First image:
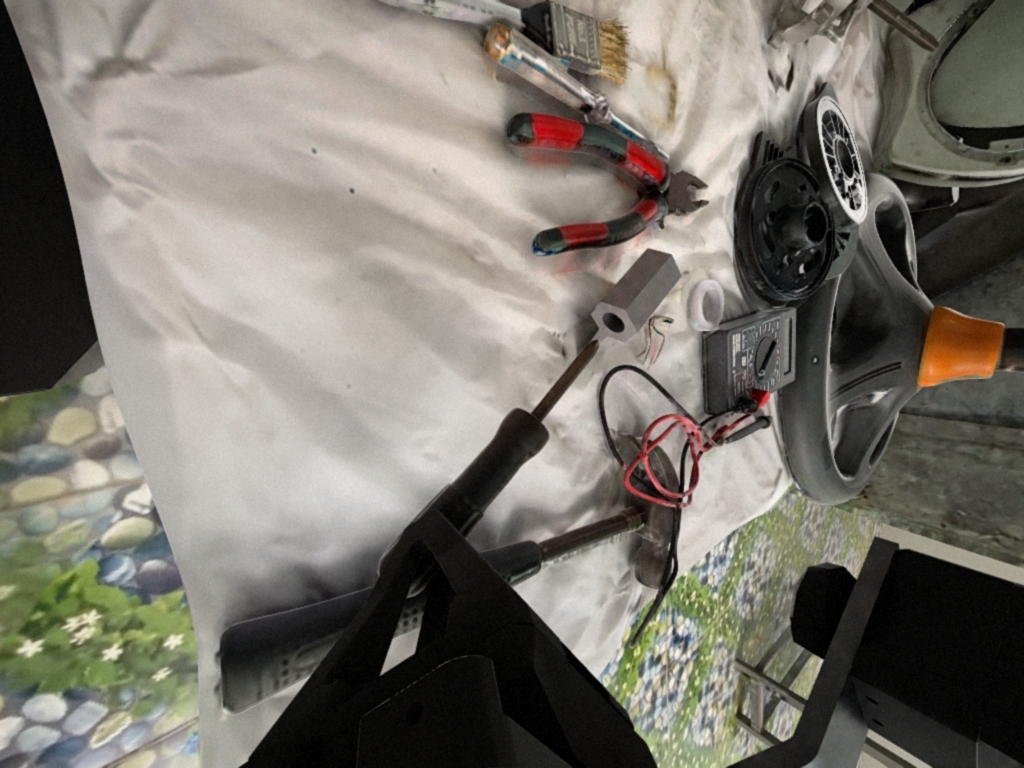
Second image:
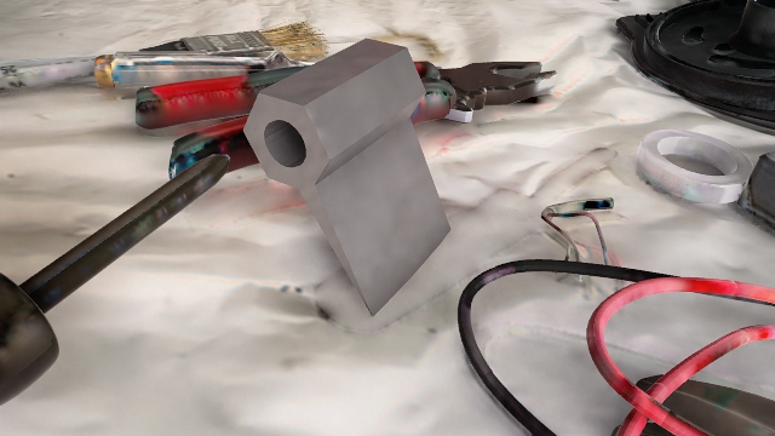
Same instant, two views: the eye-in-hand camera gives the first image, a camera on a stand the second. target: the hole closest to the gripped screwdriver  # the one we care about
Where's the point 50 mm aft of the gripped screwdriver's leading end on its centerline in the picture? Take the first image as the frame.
[531, 419]
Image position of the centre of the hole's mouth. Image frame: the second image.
[284, 144]
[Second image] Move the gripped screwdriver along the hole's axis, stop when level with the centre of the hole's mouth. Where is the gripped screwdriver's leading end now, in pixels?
[276, 129]
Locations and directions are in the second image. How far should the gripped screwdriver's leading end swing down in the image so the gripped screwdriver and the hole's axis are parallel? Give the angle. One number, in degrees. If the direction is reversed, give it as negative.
4
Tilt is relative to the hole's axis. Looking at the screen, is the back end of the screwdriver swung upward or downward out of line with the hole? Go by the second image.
downward
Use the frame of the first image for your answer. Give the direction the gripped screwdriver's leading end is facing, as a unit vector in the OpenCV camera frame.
[0.64, -0.71, 0.30]
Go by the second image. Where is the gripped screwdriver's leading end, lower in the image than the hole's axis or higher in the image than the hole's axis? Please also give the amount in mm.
Higher, 4 mm
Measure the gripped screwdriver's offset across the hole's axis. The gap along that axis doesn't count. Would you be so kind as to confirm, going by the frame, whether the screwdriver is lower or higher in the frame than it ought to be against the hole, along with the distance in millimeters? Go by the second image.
Higher, 4 mm
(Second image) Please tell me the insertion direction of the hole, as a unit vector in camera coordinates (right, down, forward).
[0.52, -0.48, 0.71]
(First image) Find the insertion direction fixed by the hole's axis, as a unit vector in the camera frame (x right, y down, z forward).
[0.62, -0.69, 0.37]
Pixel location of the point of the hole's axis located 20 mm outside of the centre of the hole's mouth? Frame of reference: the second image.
[223, 181]
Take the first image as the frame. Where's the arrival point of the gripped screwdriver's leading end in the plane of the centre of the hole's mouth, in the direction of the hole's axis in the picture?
[616, 318]
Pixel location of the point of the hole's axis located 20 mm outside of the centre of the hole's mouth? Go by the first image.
[590, 349]
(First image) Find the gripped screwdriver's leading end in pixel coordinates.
[598, 340]
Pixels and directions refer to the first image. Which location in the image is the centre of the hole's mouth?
[613, 322]
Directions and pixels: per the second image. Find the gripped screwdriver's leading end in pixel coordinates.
[228, 157]
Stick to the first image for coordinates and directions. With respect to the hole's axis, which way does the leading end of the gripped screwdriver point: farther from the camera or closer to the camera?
Closer
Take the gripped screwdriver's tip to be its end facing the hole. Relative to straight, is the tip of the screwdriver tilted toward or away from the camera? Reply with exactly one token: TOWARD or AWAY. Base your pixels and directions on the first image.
TOWARD
